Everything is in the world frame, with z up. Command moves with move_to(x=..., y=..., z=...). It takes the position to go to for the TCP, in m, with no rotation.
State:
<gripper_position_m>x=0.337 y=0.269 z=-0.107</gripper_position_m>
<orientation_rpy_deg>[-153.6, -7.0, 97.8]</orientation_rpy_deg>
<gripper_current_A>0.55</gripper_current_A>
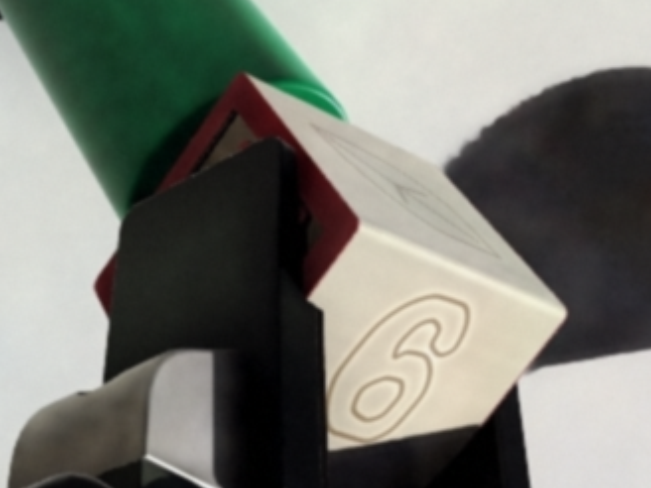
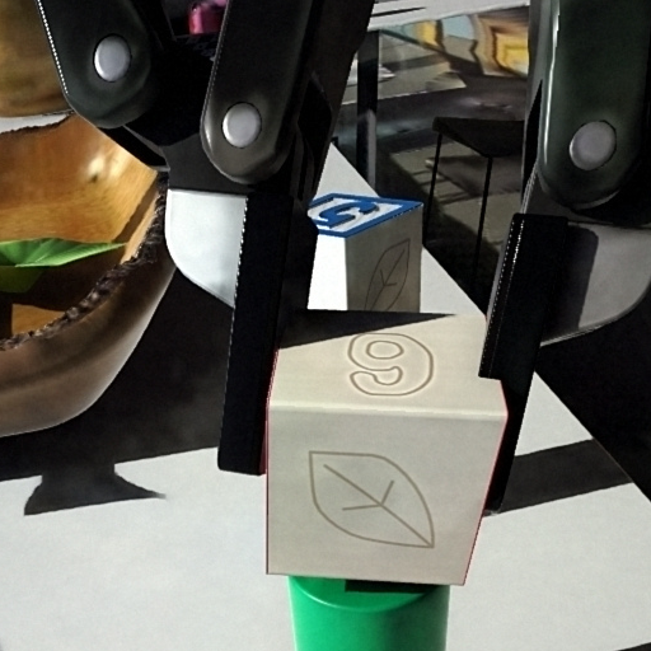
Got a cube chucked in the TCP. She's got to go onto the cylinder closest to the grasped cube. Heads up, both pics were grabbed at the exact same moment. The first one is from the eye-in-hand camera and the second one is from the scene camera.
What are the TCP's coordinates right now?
x=0.337 y=0.269 z=-0.107
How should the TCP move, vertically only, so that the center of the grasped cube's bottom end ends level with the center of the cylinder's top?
move_to(x=0.337, y=0.269, z=-0.113)
